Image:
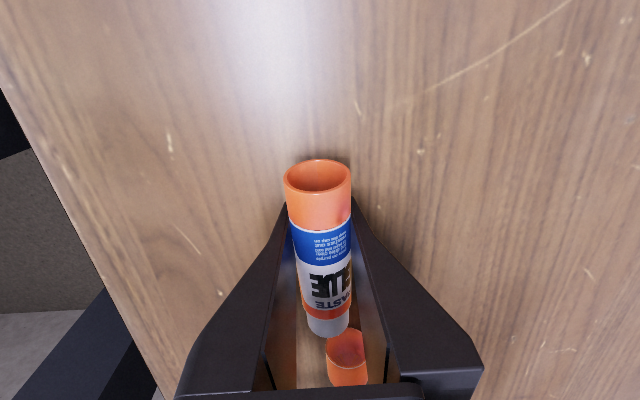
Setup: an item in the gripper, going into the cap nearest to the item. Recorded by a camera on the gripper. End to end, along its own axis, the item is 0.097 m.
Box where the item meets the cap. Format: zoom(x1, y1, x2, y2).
zoom(240, 150, 470, 380)
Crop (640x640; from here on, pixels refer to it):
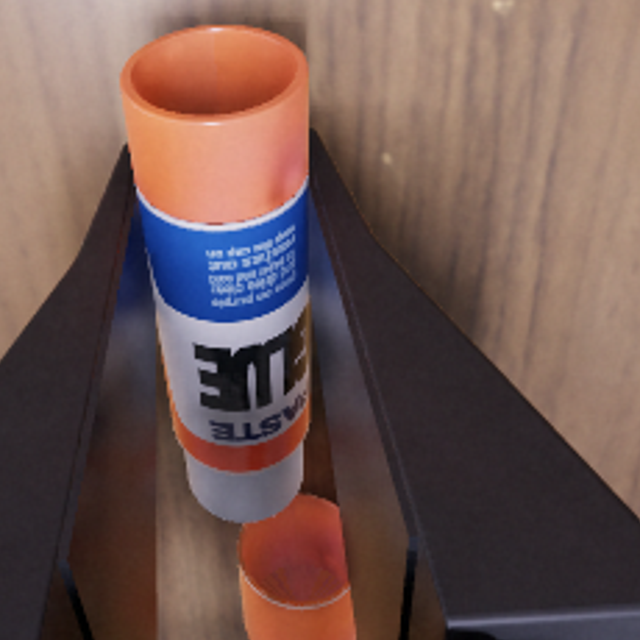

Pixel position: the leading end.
[245, 467]

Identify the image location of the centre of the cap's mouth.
[299, 546]

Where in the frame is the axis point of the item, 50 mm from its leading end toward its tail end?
[232, 300]

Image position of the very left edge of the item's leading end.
[187, 469]

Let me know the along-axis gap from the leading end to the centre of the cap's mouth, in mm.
23 mm

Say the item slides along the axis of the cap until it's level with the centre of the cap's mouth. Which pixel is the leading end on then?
[250, 540]

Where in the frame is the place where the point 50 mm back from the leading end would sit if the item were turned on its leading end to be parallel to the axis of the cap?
[231, 274]

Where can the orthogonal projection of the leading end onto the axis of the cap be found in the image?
[297, 473]

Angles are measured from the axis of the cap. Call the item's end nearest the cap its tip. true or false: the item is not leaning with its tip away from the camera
false

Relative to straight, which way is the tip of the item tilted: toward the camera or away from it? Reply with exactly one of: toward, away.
away

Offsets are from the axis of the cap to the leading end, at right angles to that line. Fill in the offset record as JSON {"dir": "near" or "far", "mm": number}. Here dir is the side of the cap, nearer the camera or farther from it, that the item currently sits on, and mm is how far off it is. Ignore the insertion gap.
{"dir": "far", "mm": 2}

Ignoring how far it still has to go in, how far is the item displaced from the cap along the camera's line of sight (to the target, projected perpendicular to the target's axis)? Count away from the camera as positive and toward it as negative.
+2 mm

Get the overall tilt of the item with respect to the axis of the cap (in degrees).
8°
